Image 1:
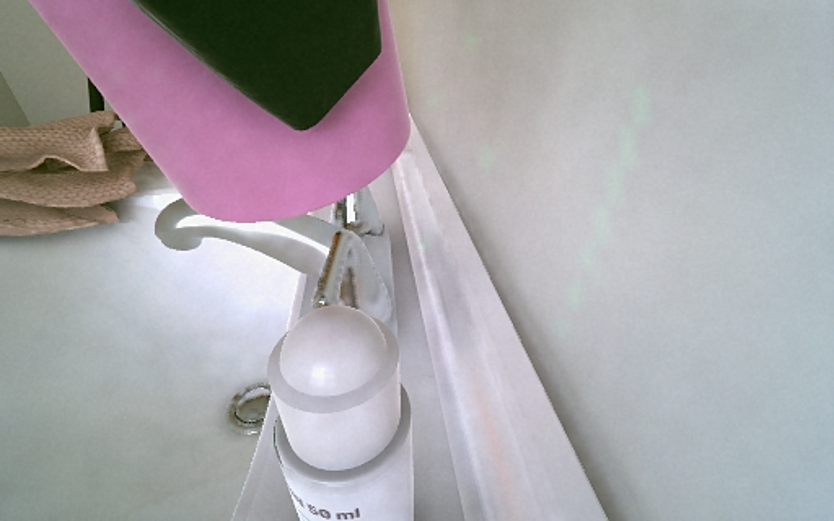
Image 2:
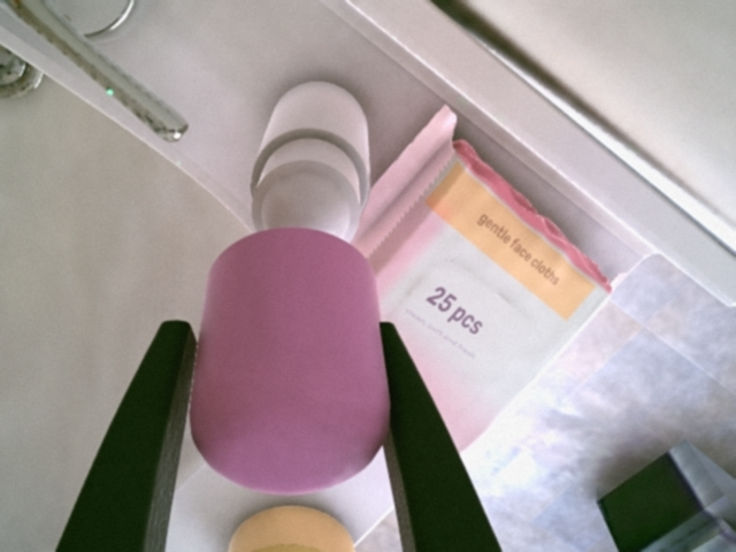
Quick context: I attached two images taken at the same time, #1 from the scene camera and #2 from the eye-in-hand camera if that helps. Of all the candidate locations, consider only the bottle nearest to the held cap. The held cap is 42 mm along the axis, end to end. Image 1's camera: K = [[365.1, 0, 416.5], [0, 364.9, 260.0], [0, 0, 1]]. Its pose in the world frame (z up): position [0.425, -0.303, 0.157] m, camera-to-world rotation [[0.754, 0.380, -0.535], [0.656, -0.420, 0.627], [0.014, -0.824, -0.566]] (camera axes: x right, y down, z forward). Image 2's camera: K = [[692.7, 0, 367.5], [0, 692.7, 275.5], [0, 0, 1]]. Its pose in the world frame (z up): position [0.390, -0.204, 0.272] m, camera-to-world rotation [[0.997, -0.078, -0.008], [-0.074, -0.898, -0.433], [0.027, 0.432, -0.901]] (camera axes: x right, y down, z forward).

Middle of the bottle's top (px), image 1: (329, 319)
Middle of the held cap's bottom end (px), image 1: (298, 145)
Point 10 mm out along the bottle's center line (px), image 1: (323, 283)
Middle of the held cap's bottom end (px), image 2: (292, 293)
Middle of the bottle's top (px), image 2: (303, 227)
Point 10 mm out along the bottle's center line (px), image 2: (301, 242)
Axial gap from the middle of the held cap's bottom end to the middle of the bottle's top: 38.0 mm
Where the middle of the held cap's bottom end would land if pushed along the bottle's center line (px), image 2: (302, 228)
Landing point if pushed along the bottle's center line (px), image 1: (328, 319)
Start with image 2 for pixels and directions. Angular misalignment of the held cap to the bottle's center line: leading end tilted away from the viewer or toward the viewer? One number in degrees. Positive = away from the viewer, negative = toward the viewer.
-16
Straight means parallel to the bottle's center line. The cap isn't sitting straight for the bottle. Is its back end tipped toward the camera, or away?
Away
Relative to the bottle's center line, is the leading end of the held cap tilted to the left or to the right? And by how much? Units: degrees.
Left, 6°
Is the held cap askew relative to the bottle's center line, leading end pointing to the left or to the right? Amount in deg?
Left, 6°
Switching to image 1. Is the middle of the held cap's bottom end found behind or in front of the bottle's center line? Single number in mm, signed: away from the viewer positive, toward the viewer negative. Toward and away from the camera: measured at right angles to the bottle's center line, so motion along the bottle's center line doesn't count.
0.2
